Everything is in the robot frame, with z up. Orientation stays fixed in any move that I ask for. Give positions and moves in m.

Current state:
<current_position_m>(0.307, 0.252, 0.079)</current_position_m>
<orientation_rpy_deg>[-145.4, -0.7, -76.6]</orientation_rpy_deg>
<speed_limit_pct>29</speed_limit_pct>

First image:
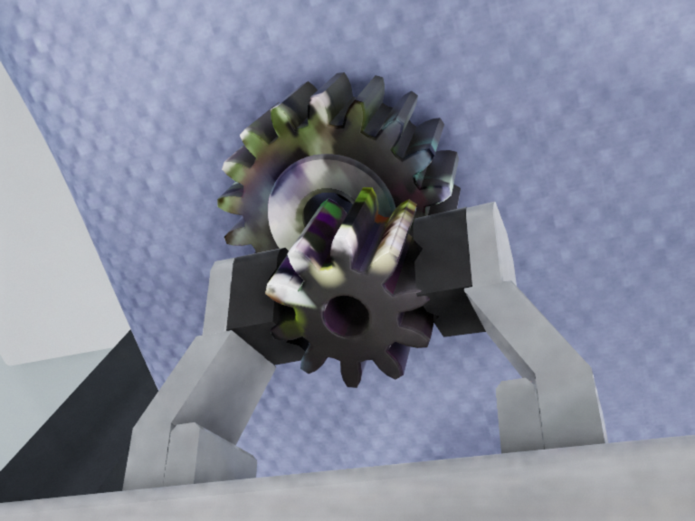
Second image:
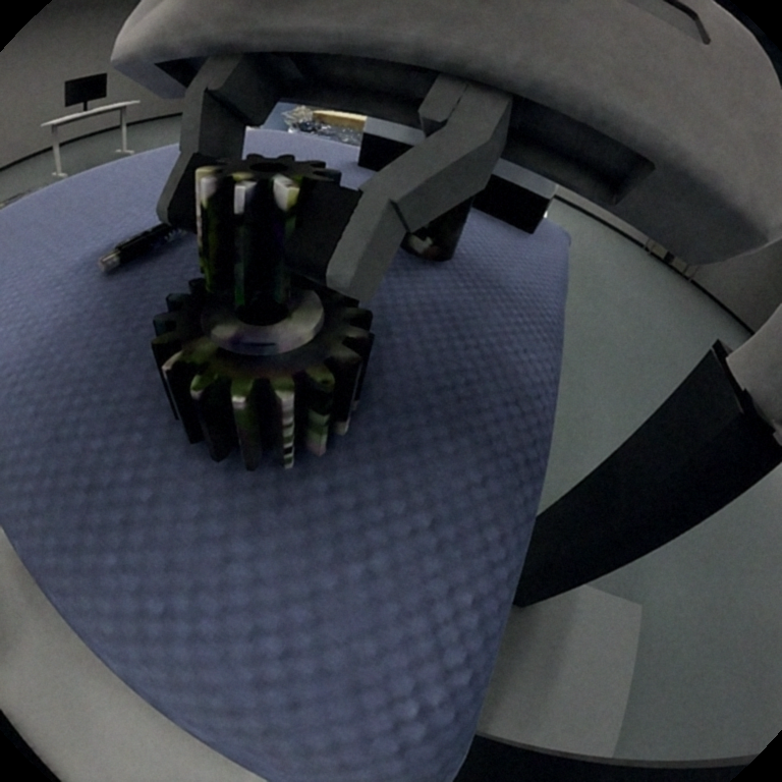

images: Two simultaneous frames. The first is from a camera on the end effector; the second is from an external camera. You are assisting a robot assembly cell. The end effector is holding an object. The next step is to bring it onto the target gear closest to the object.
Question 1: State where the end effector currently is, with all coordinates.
(0.307, 0.252, 0.079)

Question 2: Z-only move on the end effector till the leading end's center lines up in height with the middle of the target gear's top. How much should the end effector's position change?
(0.000, 0.000, -0.003)
